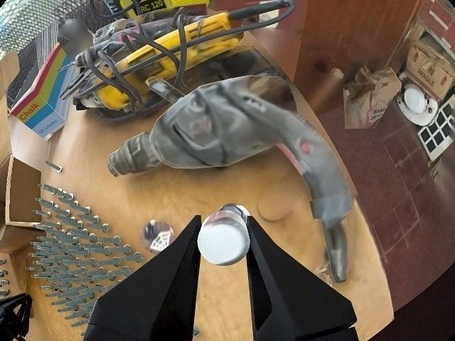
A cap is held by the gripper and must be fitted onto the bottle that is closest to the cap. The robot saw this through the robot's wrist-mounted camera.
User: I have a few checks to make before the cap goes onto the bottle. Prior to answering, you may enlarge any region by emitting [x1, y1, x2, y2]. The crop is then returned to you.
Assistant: [180, 180, 290, 290]
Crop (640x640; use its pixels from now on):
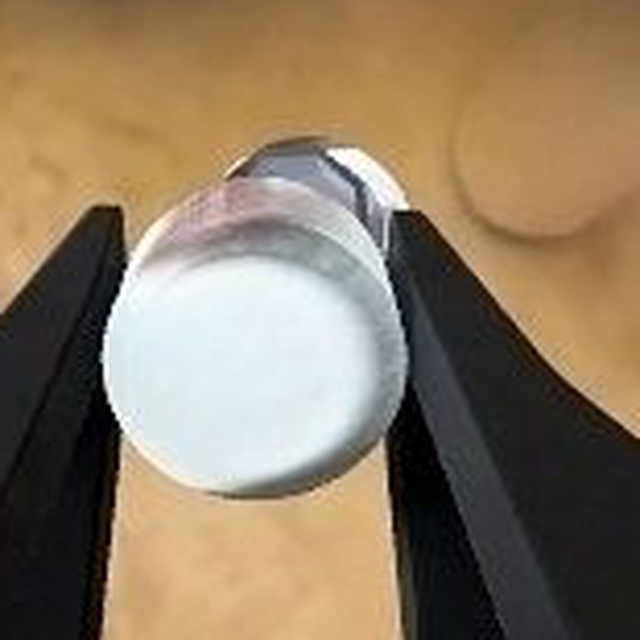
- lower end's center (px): (257, 306)
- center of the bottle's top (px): (292, 219)
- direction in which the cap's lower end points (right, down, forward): [0.00, 0.03, 1.00]

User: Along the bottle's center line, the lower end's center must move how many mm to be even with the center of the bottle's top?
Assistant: Hard to tell when looking along the axis: about 29 to 45 mm. A side view would settle it.
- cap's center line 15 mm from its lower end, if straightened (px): (237, 297)
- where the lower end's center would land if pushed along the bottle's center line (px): (289, 320)
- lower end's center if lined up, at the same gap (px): (261, 172)

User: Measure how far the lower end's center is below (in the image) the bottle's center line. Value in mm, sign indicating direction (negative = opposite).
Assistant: 13.9

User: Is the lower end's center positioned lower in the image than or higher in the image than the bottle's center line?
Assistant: lower

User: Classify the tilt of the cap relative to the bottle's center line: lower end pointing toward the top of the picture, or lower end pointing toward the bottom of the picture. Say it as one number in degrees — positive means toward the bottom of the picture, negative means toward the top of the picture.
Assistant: -20

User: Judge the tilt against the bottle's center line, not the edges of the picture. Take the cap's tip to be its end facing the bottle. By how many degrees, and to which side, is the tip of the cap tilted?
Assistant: 6° to the left

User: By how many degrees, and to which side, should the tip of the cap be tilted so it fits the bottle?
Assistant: 6° to the right
